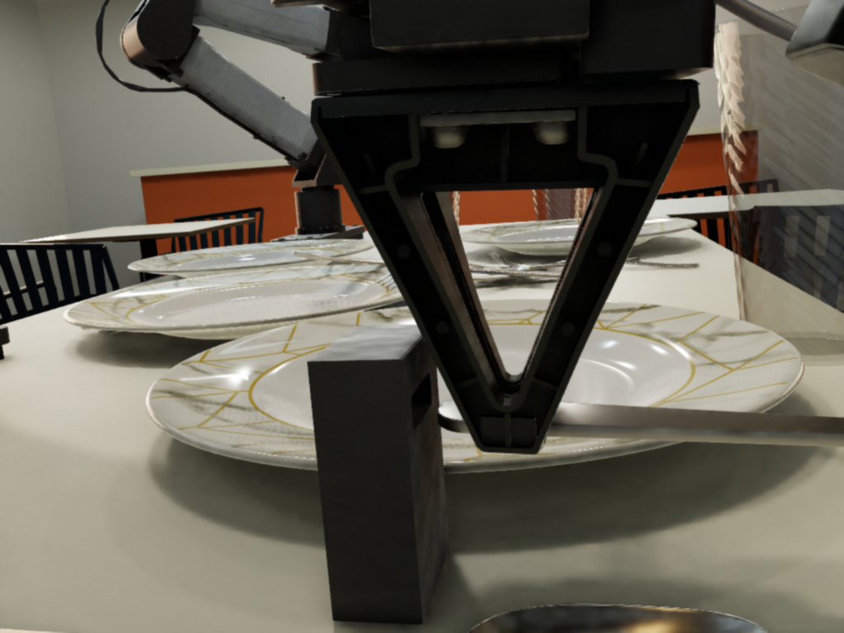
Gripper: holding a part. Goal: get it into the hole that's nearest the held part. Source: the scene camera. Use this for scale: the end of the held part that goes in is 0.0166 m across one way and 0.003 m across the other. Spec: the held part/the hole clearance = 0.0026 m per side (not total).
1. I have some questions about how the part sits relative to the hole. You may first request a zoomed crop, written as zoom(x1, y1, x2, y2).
zoom(360, 250, 660, 550)
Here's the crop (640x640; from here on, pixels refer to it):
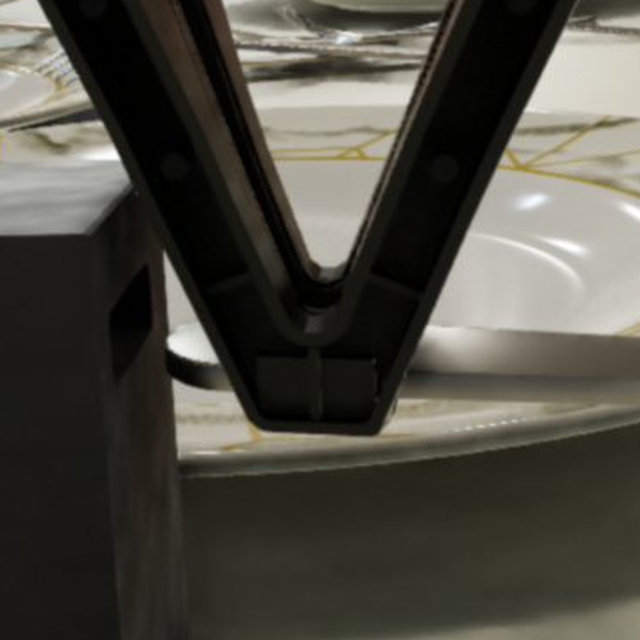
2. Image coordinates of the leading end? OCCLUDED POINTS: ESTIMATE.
(166,349)
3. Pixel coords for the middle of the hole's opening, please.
(132,321)
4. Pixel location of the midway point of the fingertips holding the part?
(332,379)
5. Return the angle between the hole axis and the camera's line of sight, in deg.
78.0°
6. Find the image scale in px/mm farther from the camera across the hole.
1.9
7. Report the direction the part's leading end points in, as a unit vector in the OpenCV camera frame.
[-0.98, -0.02, 0.19]
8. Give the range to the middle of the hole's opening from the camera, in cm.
18.4 cm
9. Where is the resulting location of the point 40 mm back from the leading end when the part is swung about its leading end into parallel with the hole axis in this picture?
(548,346)
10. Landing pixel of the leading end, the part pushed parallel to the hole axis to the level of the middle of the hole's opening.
(138,350)
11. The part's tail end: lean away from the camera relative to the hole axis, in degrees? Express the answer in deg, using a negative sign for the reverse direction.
1.2
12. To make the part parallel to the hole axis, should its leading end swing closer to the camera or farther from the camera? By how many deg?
Farther, 1.2°
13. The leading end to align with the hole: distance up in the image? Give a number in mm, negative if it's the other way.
3.1
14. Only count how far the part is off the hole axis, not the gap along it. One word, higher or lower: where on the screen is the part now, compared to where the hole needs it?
lower
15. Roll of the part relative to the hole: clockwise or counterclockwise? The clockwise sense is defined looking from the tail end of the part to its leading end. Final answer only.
Counterclockwise
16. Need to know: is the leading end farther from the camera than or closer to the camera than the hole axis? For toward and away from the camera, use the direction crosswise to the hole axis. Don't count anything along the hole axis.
Farther
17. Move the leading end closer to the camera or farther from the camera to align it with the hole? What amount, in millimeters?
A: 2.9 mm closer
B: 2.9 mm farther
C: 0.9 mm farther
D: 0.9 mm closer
A
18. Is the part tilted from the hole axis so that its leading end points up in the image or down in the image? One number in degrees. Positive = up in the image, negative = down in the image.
2.8
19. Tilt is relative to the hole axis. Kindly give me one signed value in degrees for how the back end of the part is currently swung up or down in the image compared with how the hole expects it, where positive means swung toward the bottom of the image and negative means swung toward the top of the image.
+2.8°
